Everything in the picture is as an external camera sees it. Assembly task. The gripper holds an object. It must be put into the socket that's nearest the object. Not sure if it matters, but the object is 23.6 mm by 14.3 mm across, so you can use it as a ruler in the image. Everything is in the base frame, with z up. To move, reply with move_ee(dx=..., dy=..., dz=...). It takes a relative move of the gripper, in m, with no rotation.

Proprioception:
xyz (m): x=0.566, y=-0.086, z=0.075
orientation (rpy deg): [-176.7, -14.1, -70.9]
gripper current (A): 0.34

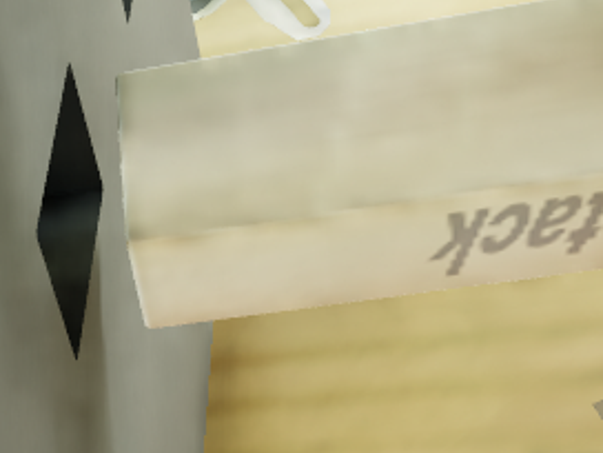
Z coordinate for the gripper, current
0.075
